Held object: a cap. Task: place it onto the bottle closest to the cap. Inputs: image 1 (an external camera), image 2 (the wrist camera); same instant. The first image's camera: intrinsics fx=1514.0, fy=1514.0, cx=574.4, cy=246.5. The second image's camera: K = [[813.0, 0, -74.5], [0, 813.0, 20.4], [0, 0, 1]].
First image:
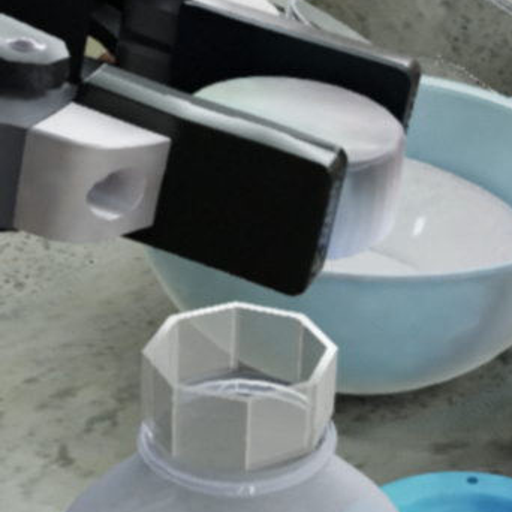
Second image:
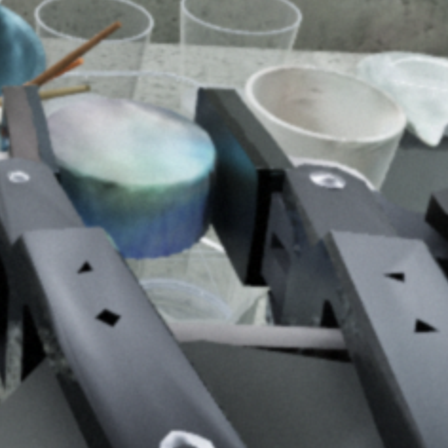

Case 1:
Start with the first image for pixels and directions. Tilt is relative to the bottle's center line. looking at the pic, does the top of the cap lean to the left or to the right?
right

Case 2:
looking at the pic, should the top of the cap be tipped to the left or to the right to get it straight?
left

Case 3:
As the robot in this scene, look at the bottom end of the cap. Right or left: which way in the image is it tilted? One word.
left

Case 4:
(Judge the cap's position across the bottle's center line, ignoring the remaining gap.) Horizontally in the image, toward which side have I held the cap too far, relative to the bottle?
The right.

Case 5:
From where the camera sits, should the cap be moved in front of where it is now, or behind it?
in front
